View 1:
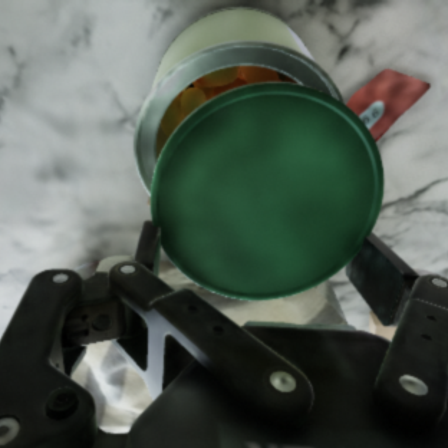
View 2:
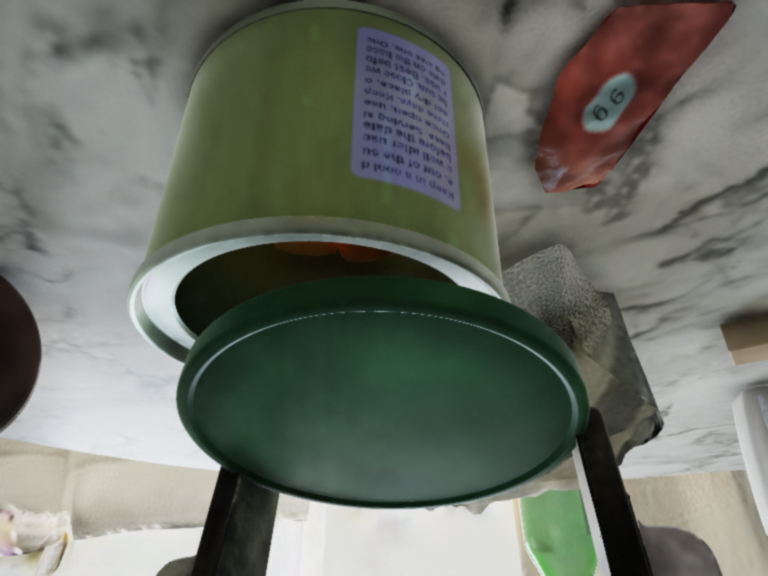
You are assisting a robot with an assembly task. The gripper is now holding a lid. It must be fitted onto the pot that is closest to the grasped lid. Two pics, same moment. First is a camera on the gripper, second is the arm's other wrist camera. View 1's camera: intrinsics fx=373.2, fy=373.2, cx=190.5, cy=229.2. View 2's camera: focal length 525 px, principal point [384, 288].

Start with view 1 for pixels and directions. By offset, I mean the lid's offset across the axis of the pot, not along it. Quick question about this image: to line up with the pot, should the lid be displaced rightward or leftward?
It should be displaced leftward.
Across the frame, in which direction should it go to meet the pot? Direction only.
left
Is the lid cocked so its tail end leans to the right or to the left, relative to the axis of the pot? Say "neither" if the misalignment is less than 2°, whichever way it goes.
right
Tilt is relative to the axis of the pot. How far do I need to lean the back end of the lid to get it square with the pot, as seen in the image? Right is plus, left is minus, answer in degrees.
-7°
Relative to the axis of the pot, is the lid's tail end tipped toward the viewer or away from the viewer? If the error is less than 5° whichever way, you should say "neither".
toward
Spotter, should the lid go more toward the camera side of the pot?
Yes
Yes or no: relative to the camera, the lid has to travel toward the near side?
Yes
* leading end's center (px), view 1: [263, 201]
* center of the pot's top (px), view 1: [237, 156]
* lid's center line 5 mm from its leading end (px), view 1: [266, 206]
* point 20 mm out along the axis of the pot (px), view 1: [240, 184]
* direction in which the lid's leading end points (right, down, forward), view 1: [-0.02, -0.46, 0.89]
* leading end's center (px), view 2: [382, 410]
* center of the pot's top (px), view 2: [324, 338]
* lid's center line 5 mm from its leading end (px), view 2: [382, 429]
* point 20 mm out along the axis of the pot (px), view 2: [319, 423]
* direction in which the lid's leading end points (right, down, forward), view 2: [0.02, -0.72, 0.69]
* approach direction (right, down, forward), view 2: [0.00, -0.87, 0.49]
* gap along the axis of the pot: 1.5 cm
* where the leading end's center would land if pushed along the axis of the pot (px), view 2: [382, 349]
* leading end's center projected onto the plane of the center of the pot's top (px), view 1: [259, 180]
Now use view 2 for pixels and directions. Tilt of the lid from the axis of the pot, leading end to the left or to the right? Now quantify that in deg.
2° right
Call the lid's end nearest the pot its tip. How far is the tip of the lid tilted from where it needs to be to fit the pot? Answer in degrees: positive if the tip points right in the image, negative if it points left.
+2°
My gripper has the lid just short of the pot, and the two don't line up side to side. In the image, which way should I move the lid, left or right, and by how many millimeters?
Left, 14 mm
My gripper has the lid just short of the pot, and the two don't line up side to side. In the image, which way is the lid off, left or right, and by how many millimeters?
Right, 14 mm
